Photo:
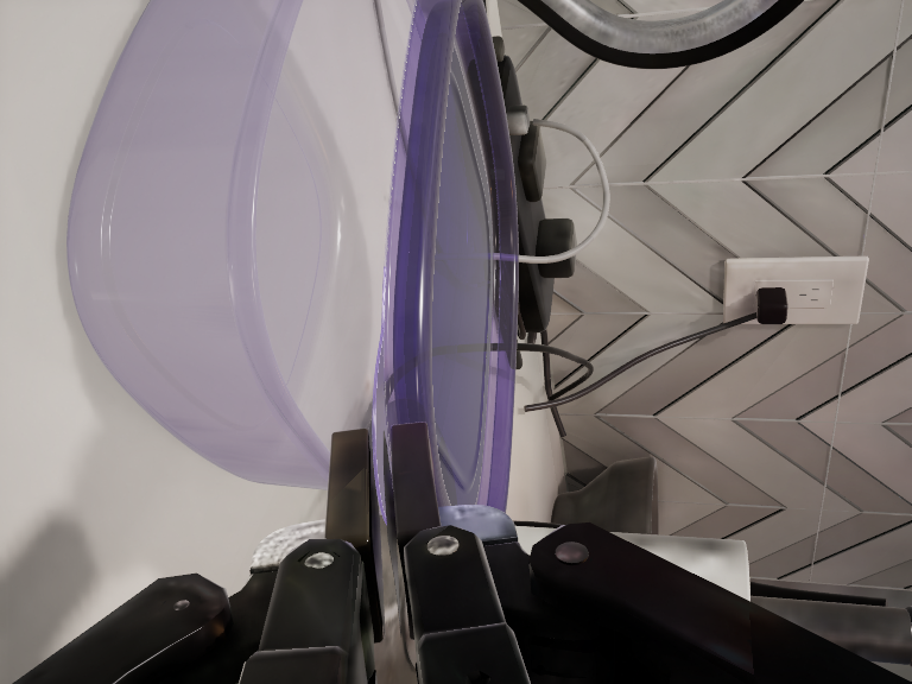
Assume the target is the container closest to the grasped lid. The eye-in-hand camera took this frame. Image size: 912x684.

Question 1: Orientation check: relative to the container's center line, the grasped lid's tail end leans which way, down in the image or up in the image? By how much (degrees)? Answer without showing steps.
0°
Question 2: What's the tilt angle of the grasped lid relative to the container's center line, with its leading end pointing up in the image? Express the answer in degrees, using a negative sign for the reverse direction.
0
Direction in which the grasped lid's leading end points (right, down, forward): [-0.98, 0.00, 0.18]
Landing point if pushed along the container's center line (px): (399, 293)
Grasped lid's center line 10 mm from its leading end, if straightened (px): (487, 292)
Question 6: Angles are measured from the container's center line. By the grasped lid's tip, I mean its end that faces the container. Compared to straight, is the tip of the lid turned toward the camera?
Yes
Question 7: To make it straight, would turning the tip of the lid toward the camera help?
No
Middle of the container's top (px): (396, 229)
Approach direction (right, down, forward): [-0.96, 0.00, 0.27]
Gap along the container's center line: 19 mm
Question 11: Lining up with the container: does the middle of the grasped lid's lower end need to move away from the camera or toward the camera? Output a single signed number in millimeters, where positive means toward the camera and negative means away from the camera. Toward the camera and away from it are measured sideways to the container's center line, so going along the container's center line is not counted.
+2
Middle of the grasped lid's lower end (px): (457, 293)
